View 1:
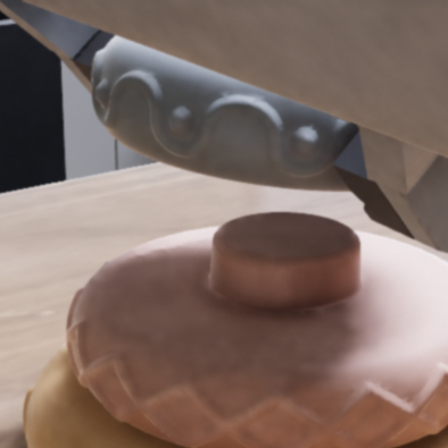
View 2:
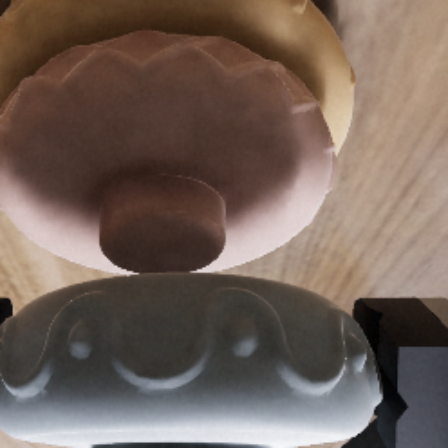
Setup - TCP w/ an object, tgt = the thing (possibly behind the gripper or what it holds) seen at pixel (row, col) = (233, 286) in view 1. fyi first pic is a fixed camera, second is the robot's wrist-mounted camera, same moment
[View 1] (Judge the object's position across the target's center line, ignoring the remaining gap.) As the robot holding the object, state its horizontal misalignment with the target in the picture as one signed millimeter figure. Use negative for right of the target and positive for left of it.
+3.5 mm
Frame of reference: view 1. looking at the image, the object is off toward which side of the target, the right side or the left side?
the left side
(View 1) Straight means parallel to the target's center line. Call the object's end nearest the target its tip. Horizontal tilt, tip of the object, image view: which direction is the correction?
Right
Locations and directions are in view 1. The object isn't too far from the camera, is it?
Yes, it is.
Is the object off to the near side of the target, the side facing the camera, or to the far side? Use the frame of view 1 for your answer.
far
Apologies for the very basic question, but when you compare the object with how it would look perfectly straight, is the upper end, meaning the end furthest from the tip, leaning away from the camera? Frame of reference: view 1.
Yes
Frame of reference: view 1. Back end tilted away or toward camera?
away
